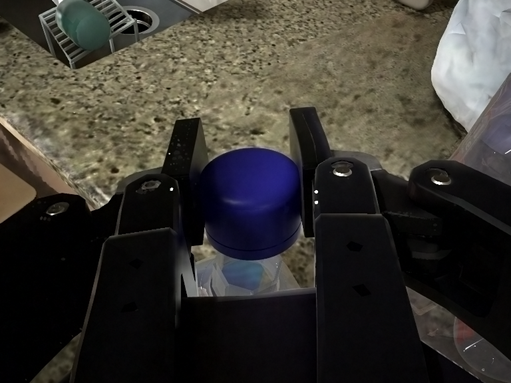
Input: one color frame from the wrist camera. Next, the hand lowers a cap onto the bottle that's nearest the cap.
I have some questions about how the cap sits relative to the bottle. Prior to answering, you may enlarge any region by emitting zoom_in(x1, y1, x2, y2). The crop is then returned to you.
zoom_in(140, 110, 370, 340)
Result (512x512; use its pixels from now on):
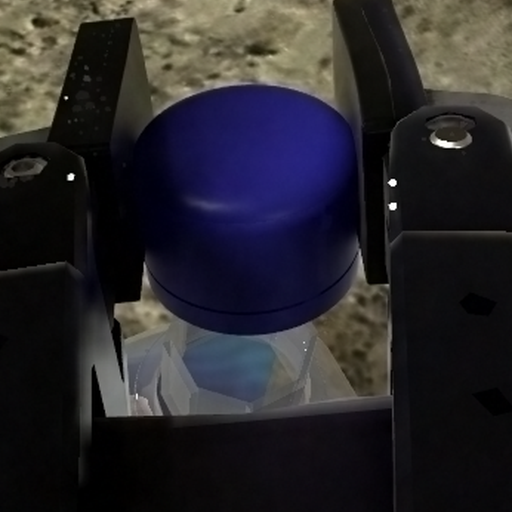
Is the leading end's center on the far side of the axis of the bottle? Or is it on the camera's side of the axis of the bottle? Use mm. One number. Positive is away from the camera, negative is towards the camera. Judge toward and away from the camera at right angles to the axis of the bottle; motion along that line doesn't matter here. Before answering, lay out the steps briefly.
Leading end at (252, 257), bottle at (241, 338)
Gap along the axis ≈ 19.2 mm
Pushed straight on, it lands at (240, 325)
Its miss has a component of 12.0 px away from the camera
Scale that way ≈ 5.78 px/mm
Offset = 12.0 / 5.78 = 2.1 mm
So: 2.1
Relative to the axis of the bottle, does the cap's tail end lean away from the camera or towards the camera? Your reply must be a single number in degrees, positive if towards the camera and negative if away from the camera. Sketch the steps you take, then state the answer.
If it were straight, the cap would be seen about 34° from end-on
It's seen about 47° from end-on
Its tail end leans 47 - 34 = 13° away from the camera, so its leading end points towards the camera
So: -13
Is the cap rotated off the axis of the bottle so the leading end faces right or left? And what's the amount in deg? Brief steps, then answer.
Leading end at (252, 257)
20 mm back along its center line: (243, 139)
If it were straight, that would be at (268, 166)
The difference has a component of 30.6 px left
At about 8.18 px/mm, that's 30.6 / 8.18 = 3.7 mm
Its tail end leans asin(3.7 / 20) = 11° that way, so its leading end points right
So: 11° right
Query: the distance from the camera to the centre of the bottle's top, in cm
14.2 cm
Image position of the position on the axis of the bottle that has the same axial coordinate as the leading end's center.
(254, 270)
